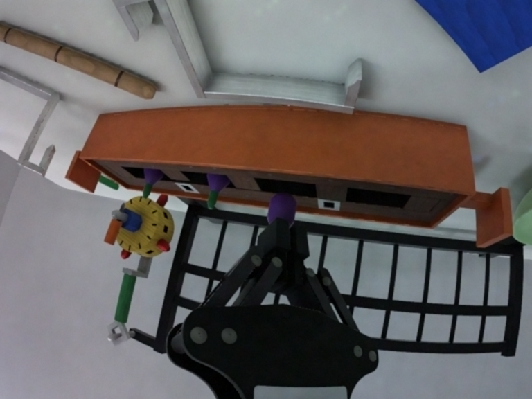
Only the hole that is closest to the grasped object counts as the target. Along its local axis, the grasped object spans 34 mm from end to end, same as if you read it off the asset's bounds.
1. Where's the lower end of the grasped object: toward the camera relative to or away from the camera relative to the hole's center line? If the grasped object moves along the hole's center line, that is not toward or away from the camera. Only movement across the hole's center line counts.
toward
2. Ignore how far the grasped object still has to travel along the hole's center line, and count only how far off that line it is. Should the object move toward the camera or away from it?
away
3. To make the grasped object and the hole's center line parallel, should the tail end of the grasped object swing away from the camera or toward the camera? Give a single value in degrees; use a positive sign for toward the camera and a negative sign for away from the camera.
-7
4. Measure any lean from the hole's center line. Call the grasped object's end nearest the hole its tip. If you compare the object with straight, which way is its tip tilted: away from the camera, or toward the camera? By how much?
Away from the camera, 7 degrees
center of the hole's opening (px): (285, 188)
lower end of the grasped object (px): (284, 196)
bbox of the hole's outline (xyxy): [251, 177, 317, 198]
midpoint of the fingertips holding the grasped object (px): (281, 228)
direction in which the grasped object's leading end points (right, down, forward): [0.20, -0.88, 0.43]
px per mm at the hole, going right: 1.7
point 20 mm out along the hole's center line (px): (279, 220)
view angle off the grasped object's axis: 63 degrees
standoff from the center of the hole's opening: 6.4 mm
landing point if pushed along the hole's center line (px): (286, 186)
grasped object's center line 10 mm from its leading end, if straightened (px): (281, 213)
